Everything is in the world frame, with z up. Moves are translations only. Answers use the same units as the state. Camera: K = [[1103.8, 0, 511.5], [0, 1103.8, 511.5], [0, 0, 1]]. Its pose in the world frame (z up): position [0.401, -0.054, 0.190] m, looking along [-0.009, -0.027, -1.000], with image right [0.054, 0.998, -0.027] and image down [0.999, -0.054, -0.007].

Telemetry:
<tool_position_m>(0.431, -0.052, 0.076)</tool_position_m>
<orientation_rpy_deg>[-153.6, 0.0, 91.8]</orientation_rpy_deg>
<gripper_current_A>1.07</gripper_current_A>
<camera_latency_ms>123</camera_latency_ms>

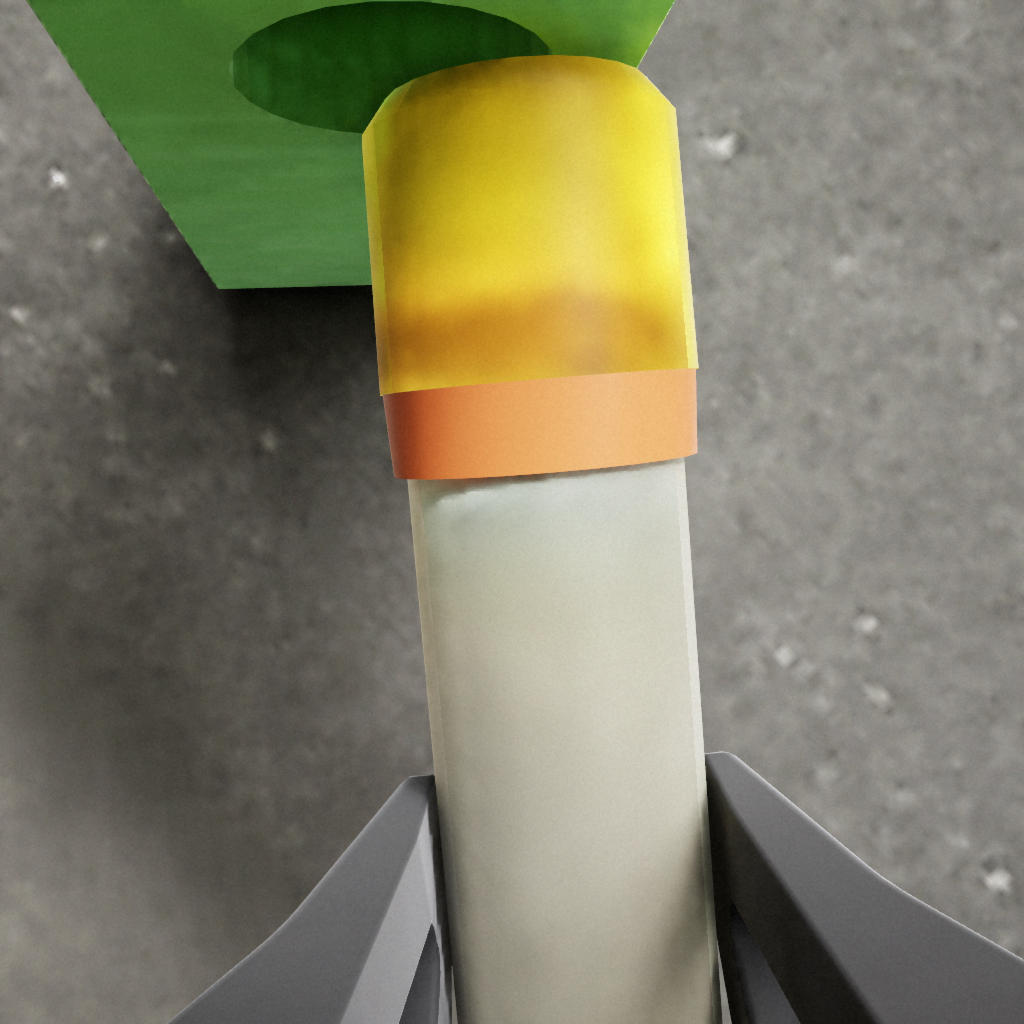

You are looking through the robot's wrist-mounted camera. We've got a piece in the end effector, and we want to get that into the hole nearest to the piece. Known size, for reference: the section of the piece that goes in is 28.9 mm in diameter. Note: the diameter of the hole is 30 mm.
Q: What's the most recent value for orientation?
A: [-153.6, 0.0, 91.8]
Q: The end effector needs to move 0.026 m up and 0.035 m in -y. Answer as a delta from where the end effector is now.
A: (0.000, -0.035, 0.026)
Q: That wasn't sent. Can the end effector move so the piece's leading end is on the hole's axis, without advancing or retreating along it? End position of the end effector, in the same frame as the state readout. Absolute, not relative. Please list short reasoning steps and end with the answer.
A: Now at (0.431, -0.052, 0.076)
Move by (0.000, -0.011, -0.004)
x: 0.431 + 0.000 = 0.431
y: -0.052 - 0.011 = -0.063
z: 0.076 - 0.004 = 0.072
Answer: (0.431, -0.063, 0.072)
